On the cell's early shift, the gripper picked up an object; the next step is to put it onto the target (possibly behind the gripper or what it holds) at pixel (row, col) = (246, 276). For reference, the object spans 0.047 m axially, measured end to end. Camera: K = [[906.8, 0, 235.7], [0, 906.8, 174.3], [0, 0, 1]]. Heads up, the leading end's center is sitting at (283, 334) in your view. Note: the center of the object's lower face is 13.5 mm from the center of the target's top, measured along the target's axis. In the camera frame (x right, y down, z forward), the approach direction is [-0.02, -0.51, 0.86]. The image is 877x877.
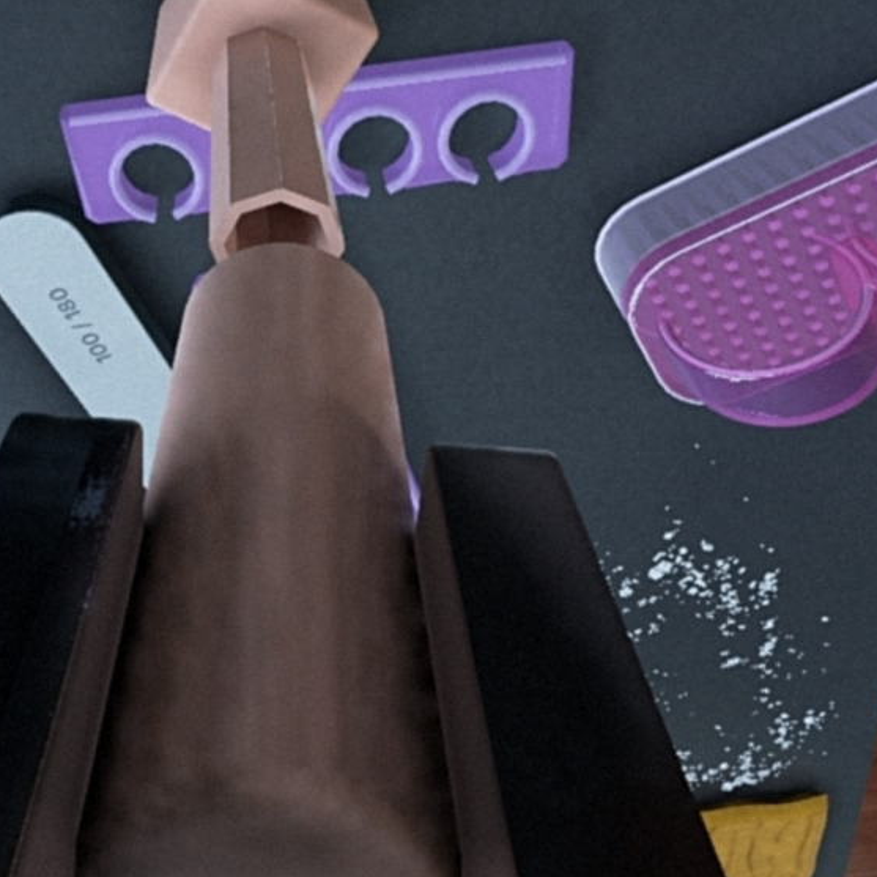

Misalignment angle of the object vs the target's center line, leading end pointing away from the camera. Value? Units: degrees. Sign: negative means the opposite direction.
11
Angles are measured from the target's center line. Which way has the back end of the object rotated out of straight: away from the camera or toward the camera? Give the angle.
Toward the camera, 11°
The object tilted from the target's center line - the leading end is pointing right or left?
Right
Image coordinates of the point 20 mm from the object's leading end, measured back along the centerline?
(278, 485)
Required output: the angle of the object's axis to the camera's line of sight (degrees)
30
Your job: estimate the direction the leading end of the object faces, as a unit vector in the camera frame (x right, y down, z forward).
[0.06, -0.35, 0.93]
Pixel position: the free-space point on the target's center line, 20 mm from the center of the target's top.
(289, 386)
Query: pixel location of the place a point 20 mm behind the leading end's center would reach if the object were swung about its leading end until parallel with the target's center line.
(300, 524)
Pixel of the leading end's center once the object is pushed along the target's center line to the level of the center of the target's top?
(275, 246)
